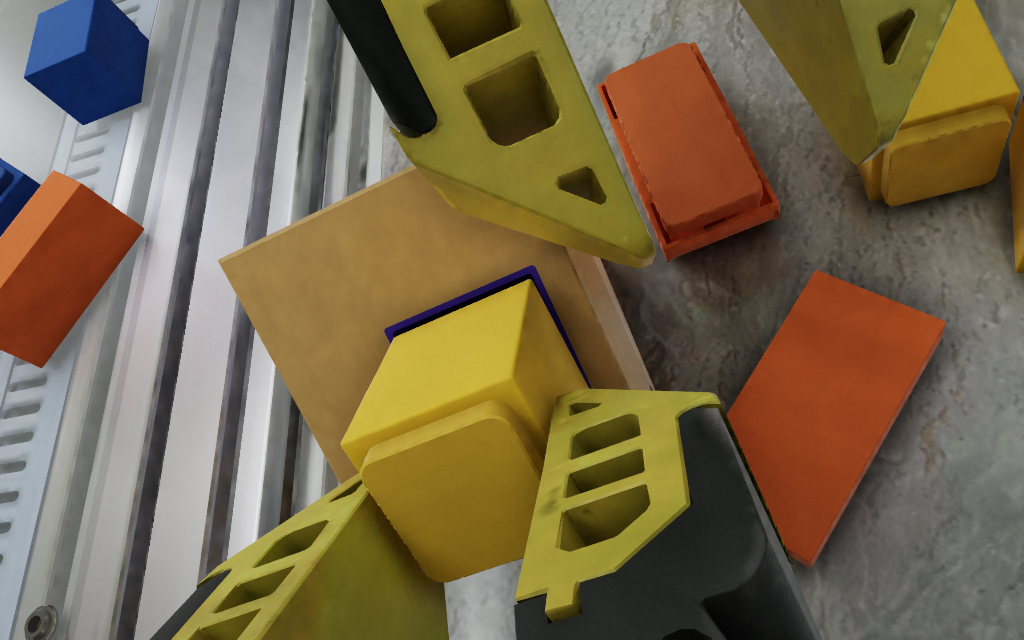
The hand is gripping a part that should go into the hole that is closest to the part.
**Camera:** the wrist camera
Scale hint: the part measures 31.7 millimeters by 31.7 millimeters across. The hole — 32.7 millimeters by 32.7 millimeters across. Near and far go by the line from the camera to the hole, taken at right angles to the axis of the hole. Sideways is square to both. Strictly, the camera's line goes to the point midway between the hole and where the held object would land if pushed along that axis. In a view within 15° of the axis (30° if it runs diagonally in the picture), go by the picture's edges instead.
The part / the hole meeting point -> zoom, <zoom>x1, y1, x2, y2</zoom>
<zoom>290, 130, 680, 520</zoom>
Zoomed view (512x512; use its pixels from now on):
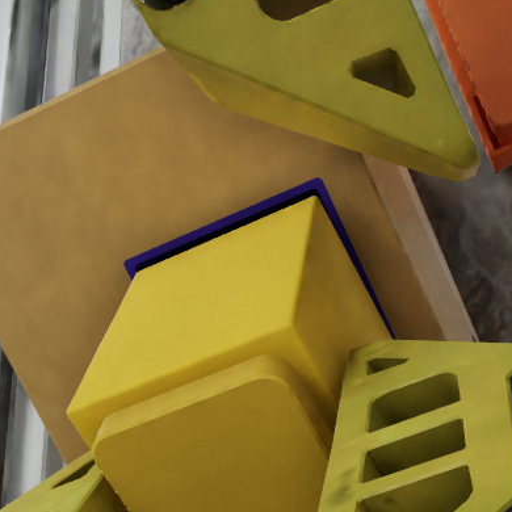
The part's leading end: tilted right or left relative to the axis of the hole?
Left
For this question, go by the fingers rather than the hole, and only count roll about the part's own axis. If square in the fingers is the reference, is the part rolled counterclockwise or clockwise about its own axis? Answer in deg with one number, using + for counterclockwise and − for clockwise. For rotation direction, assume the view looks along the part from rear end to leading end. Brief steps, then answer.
Across its leading end, its midline runs from [184, 353] to [362, 281]
Square in the fingers, that would run from [183, 351] to [363, 282]
So it's rolled about 1° counterclockwise
=> 1
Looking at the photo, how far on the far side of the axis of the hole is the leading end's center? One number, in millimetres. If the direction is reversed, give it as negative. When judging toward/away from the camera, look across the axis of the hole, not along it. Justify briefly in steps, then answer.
Leading end at [271, 318], hole at [266, 318]
Gap along the axis ≈ 3.0 mm
Pushed straight in, it lands at [274, 311]
Its miss has a component of 9.4 px to the near side
Scale that way ≈ 5.82 px/mm
Offset = 9.4 / 5.82 = 1.6 mm
=> -1.6
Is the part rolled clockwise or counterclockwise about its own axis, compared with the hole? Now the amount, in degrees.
0 degrees
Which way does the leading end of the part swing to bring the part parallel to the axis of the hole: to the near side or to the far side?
Far side
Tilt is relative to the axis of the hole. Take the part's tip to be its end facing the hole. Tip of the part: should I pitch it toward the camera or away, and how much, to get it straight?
Away, 7°
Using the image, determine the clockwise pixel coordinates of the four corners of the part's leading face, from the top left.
[134, 272], [316, 193], [405, 362], [230, 428]
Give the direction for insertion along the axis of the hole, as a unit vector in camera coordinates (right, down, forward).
[0.15, -0.28, 0.95]
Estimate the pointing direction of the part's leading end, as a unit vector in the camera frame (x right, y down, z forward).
[0.10, -0.43, 0.90]
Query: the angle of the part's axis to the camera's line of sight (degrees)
30 degrees
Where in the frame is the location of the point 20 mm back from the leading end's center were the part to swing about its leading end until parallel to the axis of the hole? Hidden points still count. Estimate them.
[247, 366]
